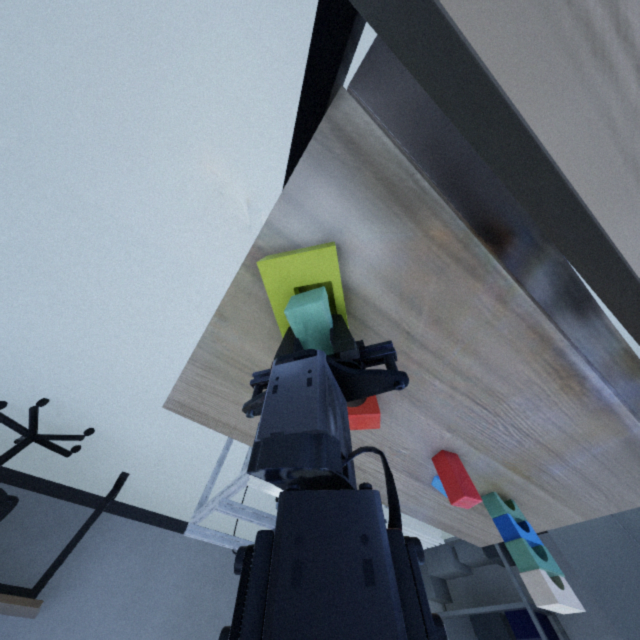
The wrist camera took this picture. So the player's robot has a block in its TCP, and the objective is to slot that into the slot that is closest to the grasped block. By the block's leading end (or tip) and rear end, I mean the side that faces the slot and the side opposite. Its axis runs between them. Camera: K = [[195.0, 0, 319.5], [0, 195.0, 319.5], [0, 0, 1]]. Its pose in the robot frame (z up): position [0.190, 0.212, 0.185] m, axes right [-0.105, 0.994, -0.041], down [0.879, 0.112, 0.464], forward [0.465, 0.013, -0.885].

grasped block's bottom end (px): (319,322)
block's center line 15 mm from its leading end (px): (318,331)
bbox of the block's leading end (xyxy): [291, 285, 345, 352]
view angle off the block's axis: 30 degrees
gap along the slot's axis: 2.6 mm
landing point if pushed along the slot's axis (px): (320,320)

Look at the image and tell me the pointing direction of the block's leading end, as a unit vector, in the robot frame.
[-0.02, 0.02, -1.00]

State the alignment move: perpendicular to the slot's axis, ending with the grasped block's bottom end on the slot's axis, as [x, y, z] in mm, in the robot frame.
[-2.0, -0.4, 0.0]

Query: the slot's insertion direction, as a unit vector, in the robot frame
[0.00, 0.00, -1.00]

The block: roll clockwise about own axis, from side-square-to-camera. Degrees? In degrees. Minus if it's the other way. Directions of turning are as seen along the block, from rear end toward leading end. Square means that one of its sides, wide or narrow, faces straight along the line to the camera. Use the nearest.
-25

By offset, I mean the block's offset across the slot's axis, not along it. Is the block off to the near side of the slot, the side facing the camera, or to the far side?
far

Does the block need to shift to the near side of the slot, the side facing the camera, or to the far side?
near

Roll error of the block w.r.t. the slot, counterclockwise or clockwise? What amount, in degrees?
8 degrees counterclockwise

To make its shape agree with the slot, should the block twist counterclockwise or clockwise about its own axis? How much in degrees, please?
8 degrees clockwise
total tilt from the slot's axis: 2 degrees
